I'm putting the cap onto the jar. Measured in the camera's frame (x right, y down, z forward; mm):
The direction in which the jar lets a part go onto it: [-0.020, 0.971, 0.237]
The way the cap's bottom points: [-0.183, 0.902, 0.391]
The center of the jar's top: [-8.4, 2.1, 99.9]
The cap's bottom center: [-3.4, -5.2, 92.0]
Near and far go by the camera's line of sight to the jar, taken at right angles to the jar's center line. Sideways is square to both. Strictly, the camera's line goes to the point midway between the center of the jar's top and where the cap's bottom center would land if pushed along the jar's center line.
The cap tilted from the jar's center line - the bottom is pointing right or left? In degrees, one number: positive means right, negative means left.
-8.8
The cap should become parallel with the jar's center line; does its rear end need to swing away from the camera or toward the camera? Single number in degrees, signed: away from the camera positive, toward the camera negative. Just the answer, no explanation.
+10.3
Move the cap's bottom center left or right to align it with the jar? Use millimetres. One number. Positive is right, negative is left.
-4.5
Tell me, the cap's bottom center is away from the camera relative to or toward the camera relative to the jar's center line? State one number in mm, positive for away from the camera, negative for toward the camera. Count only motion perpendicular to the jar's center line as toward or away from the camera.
-6.2
